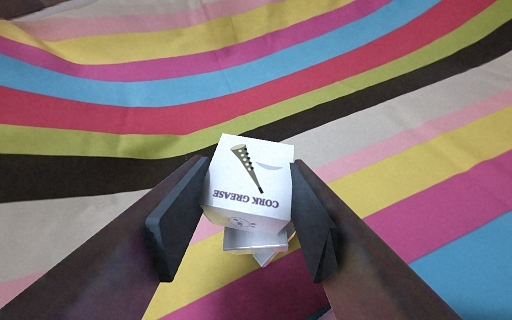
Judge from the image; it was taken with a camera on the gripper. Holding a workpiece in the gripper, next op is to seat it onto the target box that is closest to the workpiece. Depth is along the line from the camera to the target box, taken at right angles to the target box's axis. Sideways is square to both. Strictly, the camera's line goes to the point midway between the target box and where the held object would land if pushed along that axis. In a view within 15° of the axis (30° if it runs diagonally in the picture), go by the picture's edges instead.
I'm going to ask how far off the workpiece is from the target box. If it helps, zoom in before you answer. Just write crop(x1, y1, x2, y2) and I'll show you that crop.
crop(180, 110, 320, 250)
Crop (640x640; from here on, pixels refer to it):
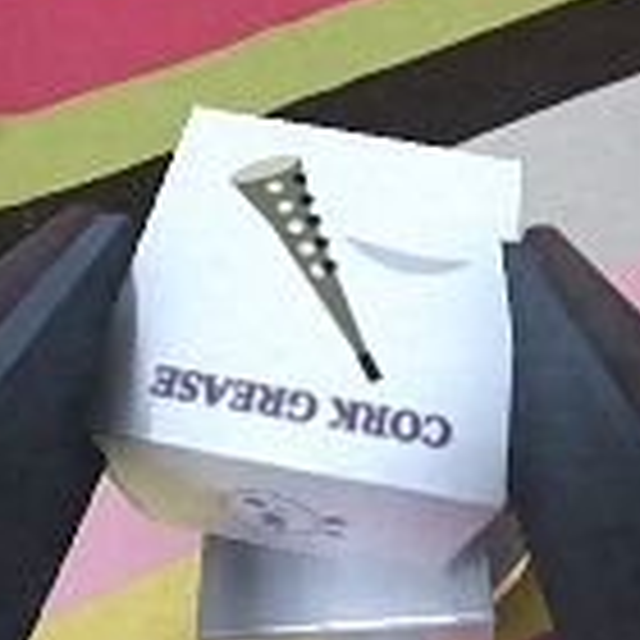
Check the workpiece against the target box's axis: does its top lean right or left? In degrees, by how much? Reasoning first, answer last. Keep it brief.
Lower end at (316, 409)
30 mm back along its center line: (322, 313)
If it were straight, that would be at (271, 313)
The difference has a component of 45.6 px right
At about 8.88 px/mm, that's 45.6 / 8.88 = 5.1 mm
Its top leans asin(5.1 / 30) = 10° that way, so its lower end points left
So: right, 10°
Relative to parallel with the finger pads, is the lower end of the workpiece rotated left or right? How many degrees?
0°
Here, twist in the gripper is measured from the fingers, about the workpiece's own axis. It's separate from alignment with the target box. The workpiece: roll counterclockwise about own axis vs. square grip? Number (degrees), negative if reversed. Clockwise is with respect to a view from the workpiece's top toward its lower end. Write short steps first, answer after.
Across its lower end, its midline runs from (187, 384) to (447, 434)
Square in the fingers, that would run from (182, 404) to (447, 413)
So it's rolled about 9° clockwise
So: -9
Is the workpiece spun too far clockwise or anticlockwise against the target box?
clockwise
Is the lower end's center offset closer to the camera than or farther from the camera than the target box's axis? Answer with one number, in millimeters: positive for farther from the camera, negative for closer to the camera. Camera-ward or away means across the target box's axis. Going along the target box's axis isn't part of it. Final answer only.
6.7
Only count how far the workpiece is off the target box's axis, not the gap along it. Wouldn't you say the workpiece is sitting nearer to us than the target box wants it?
No
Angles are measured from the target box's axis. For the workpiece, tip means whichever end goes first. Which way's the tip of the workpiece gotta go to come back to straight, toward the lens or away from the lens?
Toward
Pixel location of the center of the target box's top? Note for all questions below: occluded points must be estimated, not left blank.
(336, 460)
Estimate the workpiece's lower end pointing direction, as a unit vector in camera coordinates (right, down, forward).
[-0.06, 0.57, 0.82]
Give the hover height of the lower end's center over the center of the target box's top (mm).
4.3 mm
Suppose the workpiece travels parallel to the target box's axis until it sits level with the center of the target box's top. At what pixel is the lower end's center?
(320, 419)
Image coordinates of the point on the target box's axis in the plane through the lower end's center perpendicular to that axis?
(331, 450)
